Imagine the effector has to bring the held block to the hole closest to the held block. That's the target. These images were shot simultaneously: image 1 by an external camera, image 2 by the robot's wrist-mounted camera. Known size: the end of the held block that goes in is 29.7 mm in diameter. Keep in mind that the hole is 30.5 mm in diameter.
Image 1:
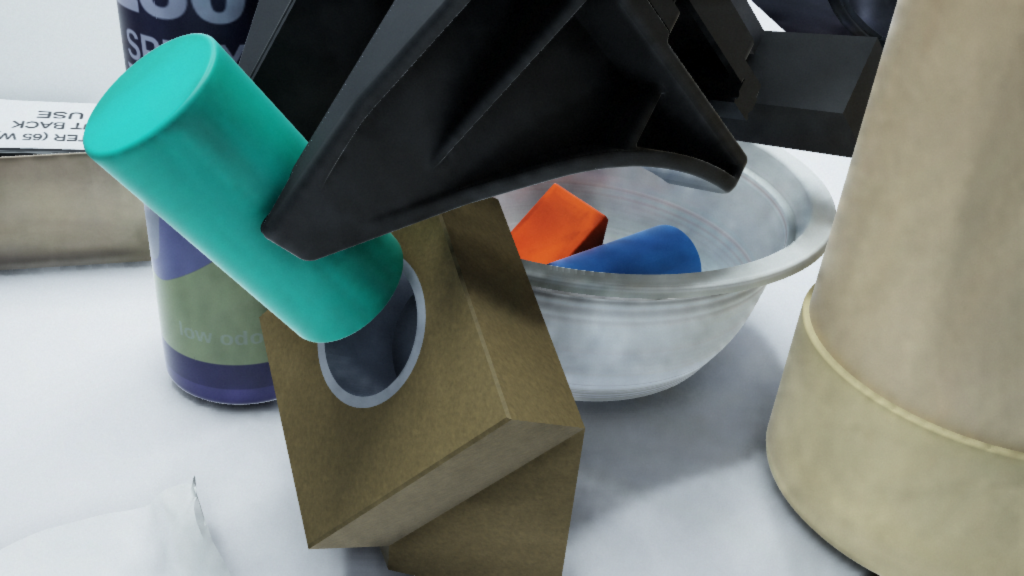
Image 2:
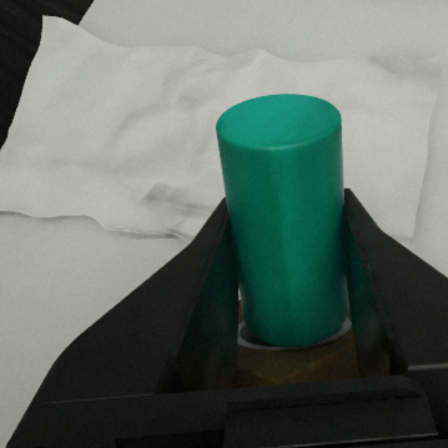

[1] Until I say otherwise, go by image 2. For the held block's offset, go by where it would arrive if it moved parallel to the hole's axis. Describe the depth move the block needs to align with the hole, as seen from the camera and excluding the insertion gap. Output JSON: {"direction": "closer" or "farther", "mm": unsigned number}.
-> {"direction": "farther", "mm": 8}
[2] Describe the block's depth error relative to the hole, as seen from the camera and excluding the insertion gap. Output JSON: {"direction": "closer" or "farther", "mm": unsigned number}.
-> {"direction": "closer", "mm": 8}
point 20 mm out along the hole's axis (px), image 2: (285, 260)
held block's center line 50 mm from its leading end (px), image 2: (281, 154)
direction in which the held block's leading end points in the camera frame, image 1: [0.45, 0.56, 0.69]
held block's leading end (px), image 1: (347, 286)
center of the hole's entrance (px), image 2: (291, 327)
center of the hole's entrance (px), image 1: (368, 328)
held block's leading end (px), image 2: (296, 310)
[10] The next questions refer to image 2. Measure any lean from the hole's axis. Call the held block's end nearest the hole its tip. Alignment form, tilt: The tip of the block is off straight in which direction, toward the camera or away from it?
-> The tip is off straight by 24° away from the camera.
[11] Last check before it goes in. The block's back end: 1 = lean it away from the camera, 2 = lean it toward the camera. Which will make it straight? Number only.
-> 1
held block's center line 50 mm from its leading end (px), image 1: (187, 130)
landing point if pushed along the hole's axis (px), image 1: (373, 292)
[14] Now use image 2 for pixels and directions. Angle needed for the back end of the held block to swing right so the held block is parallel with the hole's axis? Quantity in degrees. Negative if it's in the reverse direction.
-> +1
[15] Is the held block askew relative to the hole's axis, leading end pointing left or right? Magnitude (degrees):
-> right, 1°
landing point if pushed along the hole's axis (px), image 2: (298, 335)
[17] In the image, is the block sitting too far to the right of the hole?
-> Yes
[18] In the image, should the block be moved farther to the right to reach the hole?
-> No
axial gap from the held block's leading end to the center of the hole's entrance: 7 mm
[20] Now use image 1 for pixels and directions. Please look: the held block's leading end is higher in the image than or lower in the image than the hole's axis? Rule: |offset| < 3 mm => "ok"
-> higher
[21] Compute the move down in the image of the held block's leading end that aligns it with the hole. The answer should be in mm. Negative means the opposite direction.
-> +8
